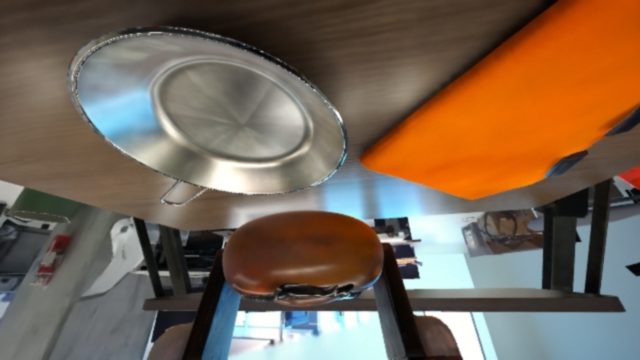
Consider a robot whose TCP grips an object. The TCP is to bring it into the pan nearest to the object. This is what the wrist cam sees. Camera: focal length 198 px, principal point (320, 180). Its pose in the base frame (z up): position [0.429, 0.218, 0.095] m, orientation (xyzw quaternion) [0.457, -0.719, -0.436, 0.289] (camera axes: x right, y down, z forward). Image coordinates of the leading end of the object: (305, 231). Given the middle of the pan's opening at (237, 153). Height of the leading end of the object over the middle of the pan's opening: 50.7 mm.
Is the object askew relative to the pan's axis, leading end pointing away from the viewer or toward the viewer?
away

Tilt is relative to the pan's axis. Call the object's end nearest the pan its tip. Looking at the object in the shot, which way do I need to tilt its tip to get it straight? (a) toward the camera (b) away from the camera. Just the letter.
a

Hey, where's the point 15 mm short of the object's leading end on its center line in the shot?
(305, 265)

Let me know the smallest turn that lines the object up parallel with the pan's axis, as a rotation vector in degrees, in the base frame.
[-3, -4, 0]

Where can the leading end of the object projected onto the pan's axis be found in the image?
(219, 236)

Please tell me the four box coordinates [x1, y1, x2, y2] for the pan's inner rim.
[82, 37, 342, 194]

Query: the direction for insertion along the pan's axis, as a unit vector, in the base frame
[0.00, 0.00, -1.00]

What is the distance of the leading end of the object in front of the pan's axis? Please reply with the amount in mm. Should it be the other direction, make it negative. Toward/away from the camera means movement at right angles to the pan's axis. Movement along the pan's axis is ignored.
+20.0

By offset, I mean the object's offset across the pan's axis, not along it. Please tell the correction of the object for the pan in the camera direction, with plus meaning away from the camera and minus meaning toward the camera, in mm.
+20.0 mm

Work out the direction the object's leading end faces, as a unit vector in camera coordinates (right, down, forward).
[-0.04, -0.85, 0.53]

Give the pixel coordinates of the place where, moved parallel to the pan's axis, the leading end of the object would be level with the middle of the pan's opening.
(306, 144)

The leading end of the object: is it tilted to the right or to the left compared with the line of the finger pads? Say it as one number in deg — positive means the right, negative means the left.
0

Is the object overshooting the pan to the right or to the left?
right

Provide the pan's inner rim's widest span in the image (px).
270 px

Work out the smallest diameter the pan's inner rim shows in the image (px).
140 px

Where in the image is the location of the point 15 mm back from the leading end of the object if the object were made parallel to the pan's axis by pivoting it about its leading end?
(304, 266)

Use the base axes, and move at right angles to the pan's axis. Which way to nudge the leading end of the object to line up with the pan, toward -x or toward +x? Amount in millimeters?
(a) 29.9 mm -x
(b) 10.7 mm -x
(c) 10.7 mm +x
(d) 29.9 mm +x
c
